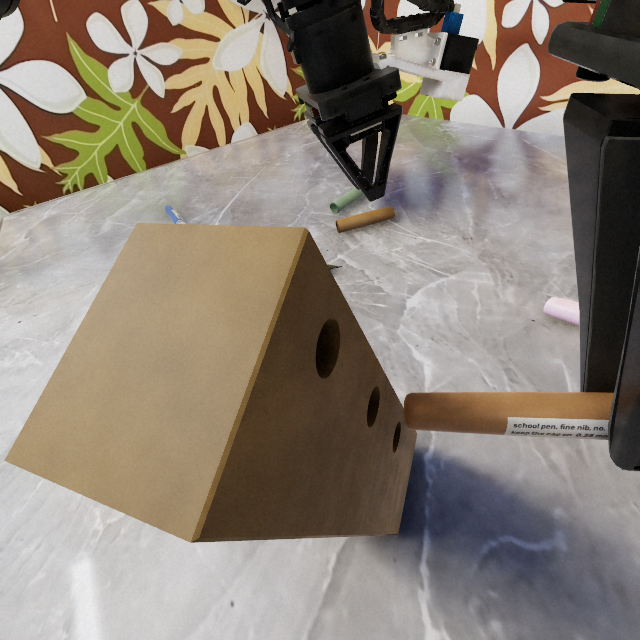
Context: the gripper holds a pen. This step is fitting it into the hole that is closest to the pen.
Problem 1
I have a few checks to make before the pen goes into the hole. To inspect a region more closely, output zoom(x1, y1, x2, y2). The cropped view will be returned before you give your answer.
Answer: zoom(260, 320, 510, 570)
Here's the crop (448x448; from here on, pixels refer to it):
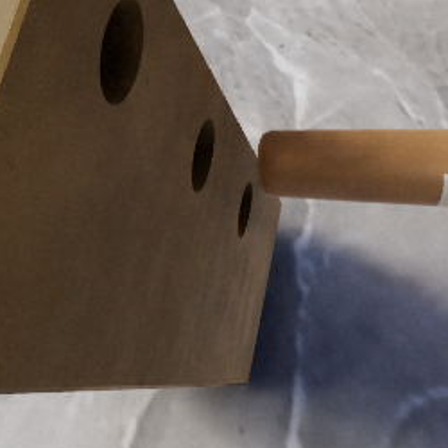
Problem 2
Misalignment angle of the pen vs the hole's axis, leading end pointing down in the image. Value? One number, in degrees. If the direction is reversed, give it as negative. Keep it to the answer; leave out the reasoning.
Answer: 10
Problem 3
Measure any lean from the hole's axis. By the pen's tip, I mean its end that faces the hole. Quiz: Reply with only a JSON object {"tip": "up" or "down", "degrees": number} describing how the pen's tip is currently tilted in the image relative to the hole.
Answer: {"tip": "down", "degrees": 10}
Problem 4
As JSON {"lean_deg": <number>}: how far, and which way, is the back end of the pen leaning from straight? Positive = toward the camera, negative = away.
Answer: {"lean_deg": -18}
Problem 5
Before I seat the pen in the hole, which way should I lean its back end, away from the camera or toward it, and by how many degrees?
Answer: Toward the camera, by 18 degrees.
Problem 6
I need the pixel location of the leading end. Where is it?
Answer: (259, 163)
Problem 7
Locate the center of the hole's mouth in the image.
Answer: (203, 155)
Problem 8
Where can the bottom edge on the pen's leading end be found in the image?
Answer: (260, 195)
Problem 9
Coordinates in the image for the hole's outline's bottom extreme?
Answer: (196, 193)
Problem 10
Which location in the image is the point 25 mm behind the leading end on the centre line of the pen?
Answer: (433, 167)
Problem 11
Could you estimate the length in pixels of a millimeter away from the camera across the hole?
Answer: 1.6
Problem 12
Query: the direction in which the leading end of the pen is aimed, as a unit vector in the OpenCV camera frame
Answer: [-1.00, -0.01, 0.08]
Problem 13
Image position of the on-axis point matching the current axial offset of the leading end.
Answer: (259, 167)
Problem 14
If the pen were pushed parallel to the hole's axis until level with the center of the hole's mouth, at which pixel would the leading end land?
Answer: (203, 151)
